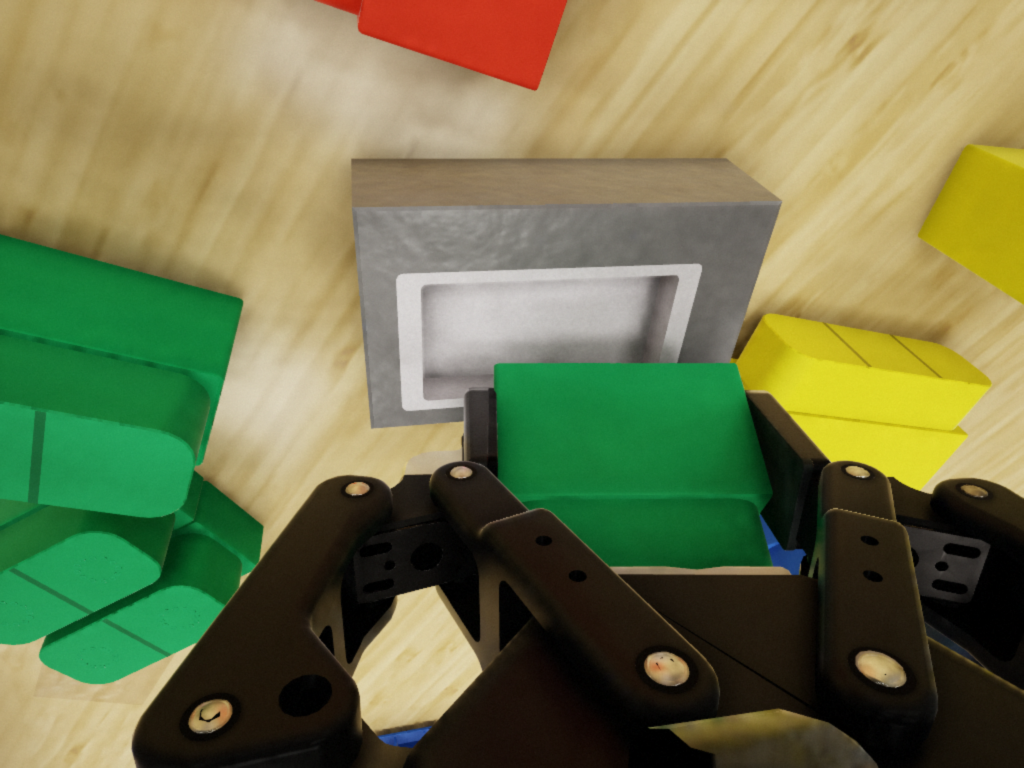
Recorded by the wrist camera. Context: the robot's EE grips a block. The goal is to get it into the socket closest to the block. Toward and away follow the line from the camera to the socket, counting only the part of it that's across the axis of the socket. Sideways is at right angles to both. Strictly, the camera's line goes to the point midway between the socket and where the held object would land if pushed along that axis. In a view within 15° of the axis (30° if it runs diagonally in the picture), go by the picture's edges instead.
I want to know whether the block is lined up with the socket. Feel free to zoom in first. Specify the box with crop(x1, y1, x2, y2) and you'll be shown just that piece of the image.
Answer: crop(280, 200, 820, 740)
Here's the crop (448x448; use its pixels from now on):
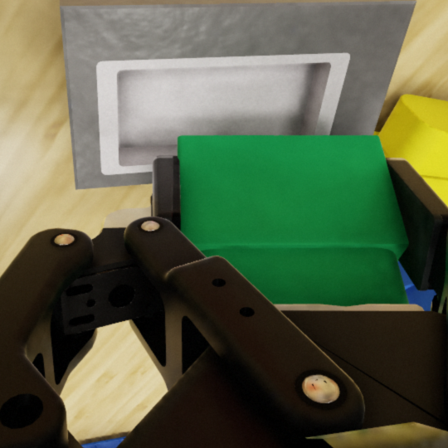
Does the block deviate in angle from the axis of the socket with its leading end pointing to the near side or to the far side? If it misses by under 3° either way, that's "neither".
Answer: Near side
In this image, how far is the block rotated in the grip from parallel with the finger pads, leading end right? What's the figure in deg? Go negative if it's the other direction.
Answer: -1
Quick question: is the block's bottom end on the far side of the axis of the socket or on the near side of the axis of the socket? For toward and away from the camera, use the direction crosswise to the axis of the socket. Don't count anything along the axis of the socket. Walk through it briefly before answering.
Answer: Leading end at (272, 164), socket at (222, 115)
Gap along the axis ≈ 11.1 mm
Pushed straight in, it lands at (262, 144)
Its miss has a component of 42.9 px to the far side
Scale that way ≈ 2.3 px/mm
Offset = 42.9 / 2.3 = 18.7 mm
So: Far side
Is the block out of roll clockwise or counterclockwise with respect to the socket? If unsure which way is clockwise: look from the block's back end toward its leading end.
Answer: Counterclockwise
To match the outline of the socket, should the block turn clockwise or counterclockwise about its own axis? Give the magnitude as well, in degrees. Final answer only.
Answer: 4° clockwise
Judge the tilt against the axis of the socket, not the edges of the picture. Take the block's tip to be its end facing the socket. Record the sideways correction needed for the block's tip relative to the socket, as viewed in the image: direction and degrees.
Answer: Left, 15°
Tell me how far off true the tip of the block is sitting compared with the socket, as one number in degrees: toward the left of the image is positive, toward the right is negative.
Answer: -15°
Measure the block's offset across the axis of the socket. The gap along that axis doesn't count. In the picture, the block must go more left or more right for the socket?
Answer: More left
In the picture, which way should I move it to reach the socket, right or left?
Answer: left
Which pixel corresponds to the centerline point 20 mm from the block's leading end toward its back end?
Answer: (279, 217)
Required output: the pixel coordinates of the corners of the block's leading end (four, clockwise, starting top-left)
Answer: (177, 134), (380, 134), (353, 190), (176, 190)
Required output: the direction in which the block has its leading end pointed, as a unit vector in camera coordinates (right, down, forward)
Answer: [-0.02, -0.80, 0.60]
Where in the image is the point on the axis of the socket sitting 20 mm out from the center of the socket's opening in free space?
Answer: (238, 152)
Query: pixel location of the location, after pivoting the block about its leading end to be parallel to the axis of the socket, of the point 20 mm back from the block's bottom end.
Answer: (292, 205)
